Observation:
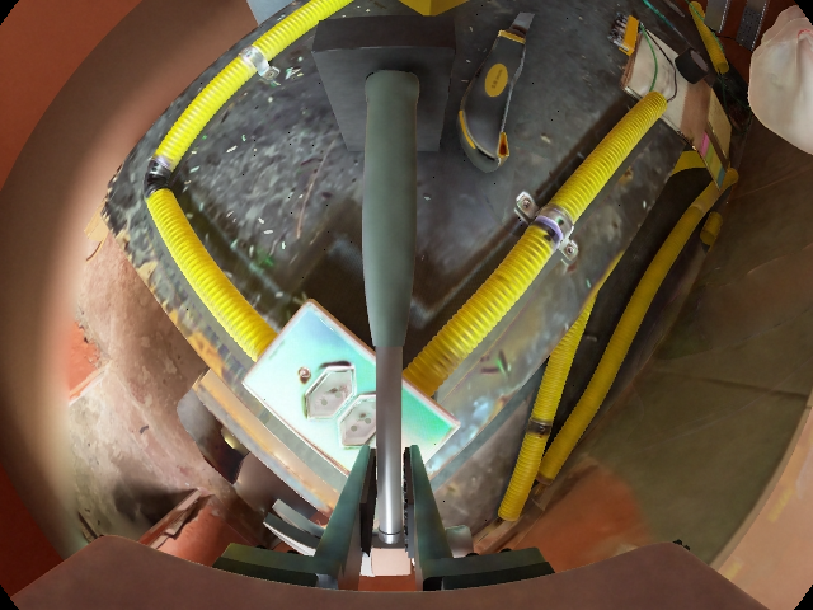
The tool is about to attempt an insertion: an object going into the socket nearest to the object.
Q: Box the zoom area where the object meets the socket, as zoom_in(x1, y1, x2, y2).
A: zoom_in(290, 0, 600, 310)
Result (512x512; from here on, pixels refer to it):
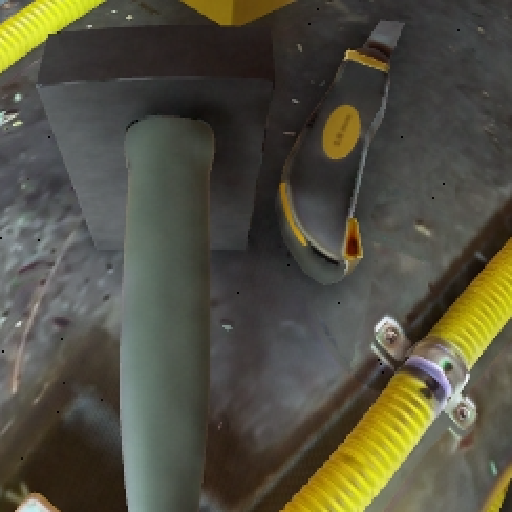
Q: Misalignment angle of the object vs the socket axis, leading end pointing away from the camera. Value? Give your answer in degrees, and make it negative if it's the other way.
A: 0
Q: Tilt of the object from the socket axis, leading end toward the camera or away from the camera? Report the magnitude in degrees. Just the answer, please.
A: 0°
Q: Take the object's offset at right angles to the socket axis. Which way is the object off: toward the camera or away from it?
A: Toward the camera, 15.5 mm.
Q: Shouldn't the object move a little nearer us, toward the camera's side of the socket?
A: No
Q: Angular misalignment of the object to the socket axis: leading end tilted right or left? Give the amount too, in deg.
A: 0°
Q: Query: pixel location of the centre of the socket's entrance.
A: (169, 136)
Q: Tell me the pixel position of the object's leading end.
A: (170, 133)
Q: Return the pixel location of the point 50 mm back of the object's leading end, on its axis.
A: (165, 280)
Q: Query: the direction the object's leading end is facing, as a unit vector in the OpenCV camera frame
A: [0.01, -1.00, 0.03]
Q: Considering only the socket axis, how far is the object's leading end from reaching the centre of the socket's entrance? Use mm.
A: 11.7 mm
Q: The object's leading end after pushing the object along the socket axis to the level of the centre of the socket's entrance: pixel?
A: (172, 106)
